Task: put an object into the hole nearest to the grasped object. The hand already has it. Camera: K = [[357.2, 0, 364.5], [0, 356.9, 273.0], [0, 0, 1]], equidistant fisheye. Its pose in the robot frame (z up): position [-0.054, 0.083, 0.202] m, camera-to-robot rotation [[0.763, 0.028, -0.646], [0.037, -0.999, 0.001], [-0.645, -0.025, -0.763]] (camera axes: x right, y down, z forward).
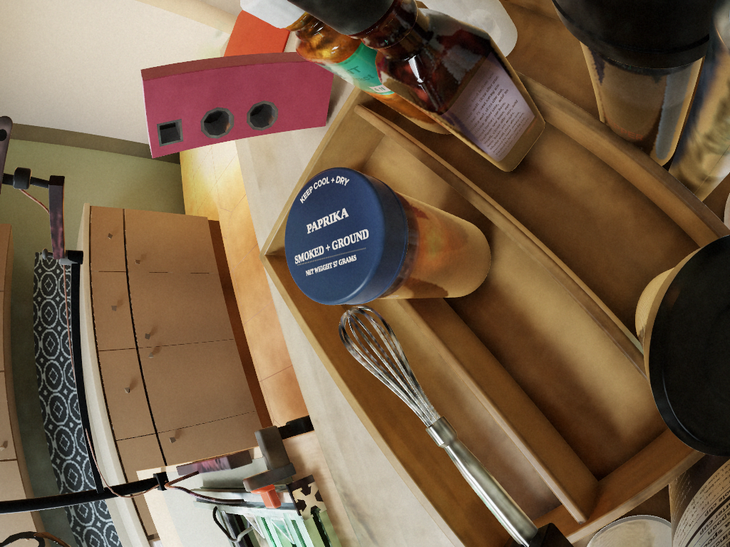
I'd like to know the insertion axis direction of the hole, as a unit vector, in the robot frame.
[-0.75, 0.66, 0.00]
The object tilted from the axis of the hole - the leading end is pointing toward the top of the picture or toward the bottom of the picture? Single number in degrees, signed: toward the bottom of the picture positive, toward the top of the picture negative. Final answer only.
-4
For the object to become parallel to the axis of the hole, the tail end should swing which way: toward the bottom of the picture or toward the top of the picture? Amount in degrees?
4 degrees up
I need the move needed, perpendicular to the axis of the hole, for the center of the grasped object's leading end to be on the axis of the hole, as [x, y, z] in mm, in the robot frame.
[-1.3, -1.5, -1.5]
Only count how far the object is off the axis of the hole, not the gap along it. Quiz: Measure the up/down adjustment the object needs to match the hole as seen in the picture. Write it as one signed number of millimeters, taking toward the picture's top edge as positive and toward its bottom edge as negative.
-2 mm
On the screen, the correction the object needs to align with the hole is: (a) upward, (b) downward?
(b) downward
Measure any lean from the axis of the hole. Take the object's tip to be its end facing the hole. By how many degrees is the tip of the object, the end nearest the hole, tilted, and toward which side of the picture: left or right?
2° to the left
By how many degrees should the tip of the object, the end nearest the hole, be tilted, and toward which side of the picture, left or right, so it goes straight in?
2° to the right
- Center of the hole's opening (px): [217, 123]
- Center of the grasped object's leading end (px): [348, 310]
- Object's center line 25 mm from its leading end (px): [385, 359]
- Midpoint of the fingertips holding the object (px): [545, 546]
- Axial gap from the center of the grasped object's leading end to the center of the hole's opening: 191 mm
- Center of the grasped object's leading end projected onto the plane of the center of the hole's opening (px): [217, 120]
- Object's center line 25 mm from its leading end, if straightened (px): [384, 359]
